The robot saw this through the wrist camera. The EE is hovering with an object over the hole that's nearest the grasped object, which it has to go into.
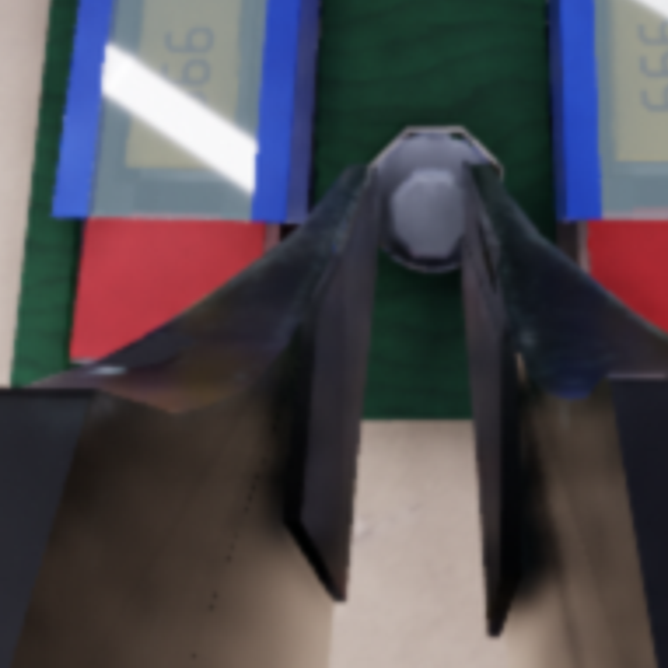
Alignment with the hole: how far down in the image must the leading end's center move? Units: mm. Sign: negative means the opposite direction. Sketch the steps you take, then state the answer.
Leading end at (434, 195), hole at (433, 195)
Gap along the axis ≈ 3.7 mm
Pushed straight in, it lands at (435, 196)
Its miss has a component of 0.2 px down in the image
Scale that way ≈ 4.82 px/mm
Offset = 0.2 / 4.82 = 0.0 mm
Answer: 0.0

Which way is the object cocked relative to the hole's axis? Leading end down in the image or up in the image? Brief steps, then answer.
Leading end at (434, 195)
20 mm back along its center line: (431, 209)
If it were straight, that would be at (431, 189)
The difference has a component of 19.9 px down in the image
At about 5.61 px/mm, that's 19.9 / 5.61 = 3.5 mm
Its rear end leans asin(3.5 / 20) = 10° that way, so its leading end points up in the image
Answer: up
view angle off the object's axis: 8°
